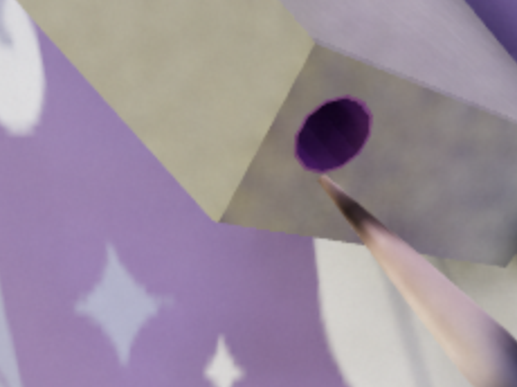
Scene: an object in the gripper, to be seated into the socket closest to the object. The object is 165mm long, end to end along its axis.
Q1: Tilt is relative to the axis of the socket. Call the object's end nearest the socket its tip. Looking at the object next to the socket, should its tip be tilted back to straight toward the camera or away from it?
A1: Its tip should be tilted back away from the camera.
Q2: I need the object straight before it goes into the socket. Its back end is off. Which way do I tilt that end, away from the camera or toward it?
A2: Toward the camera.
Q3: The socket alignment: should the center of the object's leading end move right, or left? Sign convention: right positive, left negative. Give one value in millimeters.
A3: 3.8
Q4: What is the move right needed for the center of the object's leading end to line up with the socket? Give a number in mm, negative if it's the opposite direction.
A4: 3.8
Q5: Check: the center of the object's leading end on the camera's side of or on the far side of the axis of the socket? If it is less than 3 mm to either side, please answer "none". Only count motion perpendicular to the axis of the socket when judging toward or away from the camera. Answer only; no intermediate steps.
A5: none
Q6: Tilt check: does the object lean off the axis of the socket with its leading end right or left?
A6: Left
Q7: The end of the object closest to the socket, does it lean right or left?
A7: It leans left.
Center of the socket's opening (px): [334, 135]
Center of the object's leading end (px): [321, 178]
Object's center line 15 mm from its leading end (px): [436, 300]
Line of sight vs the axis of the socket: 57 degrees
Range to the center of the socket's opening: 12.7 cm
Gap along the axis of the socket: 1.9 mm
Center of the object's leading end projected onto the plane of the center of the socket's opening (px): [308, 162]
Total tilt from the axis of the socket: 15 degrees
